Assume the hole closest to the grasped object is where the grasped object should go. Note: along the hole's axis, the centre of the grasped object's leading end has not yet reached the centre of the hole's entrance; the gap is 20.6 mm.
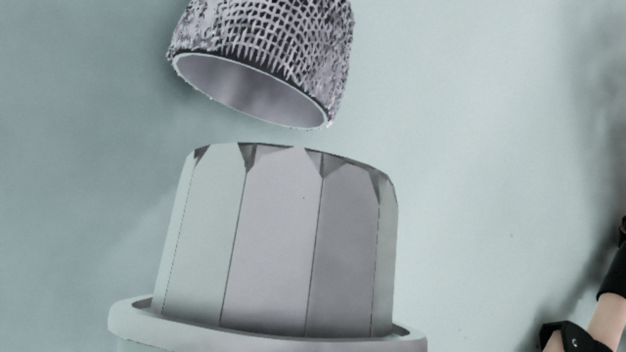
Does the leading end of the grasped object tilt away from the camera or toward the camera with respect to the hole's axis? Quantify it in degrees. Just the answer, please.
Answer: 10° away

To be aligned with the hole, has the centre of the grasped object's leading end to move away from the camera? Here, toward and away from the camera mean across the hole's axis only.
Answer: yes

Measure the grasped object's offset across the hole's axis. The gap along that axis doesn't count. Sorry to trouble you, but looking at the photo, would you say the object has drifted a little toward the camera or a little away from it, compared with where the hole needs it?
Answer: toward

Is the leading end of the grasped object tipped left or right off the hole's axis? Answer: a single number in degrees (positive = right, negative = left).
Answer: -10

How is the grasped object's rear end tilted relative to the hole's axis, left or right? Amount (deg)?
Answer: 10° right

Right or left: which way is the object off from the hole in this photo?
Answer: It's off to the right.

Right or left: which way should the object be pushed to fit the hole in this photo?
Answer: It should be pushed to the left.
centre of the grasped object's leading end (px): (292, 178)
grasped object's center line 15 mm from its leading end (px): (282, 254)
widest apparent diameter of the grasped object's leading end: 210 px
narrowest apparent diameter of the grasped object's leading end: 56 px
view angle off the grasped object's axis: 75°
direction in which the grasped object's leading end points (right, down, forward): [0.11, -0.96, 0.27]
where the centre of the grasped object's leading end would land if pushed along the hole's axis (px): (323, 86)
